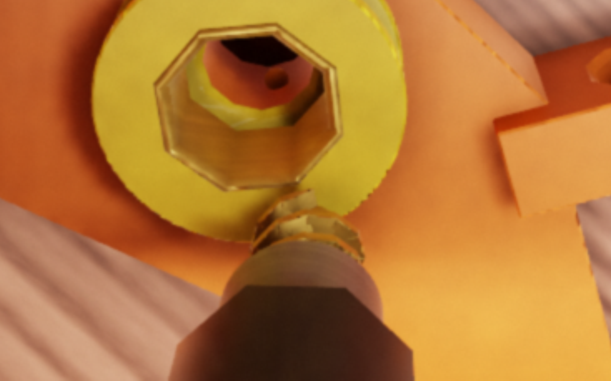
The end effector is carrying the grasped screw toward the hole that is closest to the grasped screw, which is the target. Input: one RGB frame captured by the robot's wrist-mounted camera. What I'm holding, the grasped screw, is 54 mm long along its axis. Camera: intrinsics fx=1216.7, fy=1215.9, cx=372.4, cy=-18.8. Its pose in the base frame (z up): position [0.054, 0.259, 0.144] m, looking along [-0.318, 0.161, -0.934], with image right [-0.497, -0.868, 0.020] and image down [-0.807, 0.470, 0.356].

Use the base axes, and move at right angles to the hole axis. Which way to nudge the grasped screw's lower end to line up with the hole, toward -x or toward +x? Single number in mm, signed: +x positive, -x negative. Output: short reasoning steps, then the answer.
Move to the right ≈ -7.8 mm, along [-0.59, -0.80, 0.00]
Move away from the viewer ≈ -13.6 mm, along [-0.80, 0.59, 0.00]
x: -7.8 × -0.59 + -13.6 × -0.8 = 15.5 mm
=> 15.5
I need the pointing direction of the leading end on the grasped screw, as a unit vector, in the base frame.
[-0.07, 0.03, -1.00]
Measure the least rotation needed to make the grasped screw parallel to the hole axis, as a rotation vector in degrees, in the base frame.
[-1, -4, 0]
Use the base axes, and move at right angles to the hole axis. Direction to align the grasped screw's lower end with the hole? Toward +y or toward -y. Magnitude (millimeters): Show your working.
Move to the right ≈ -7.8 mm, along [-0.59, -0.80, 0.00]
Move away from the viewer ≈ -13.6 mm, along [-0.80, 0.59, 0.00]
y: -7.8 × -0.8 + -13.6 × 0.59 = -1.8 mm
=> -y, 1.8 mm
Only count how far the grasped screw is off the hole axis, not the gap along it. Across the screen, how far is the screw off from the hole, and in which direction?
7.8 mm to the right
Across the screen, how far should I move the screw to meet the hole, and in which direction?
7.8 mm to the left
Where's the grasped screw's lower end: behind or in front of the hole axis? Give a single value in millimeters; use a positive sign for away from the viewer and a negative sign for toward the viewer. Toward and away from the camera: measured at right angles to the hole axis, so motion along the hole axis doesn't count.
13.6
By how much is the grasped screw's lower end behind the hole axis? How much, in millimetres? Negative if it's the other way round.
13.6
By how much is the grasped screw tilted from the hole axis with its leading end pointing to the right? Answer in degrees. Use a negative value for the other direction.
1
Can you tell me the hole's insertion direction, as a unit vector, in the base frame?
[0.00, 0.00, -1.00]
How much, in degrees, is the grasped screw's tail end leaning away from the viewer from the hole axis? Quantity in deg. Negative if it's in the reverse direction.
-4
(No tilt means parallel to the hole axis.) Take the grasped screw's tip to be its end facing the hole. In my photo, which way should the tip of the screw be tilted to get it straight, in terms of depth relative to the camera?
Toward the camera
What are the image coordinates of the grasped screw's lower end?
(308,235)
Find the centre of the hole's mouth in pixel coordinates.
(249,111)
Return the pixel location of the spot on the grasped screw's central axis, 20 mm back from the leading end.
(299,338)
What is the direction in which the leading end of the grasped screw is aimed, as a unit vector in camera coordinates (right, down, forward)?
[-0.01, -0.28, 0.96]
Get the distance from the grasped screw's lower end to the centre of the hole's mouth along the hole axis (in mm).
2.0 mm
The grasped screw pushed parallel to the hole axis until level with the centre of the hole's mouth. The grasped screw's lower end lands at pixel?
(309,225)
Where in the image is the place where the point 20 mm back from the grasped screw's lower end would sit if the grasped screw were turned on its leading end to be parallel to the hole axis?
(302,351)
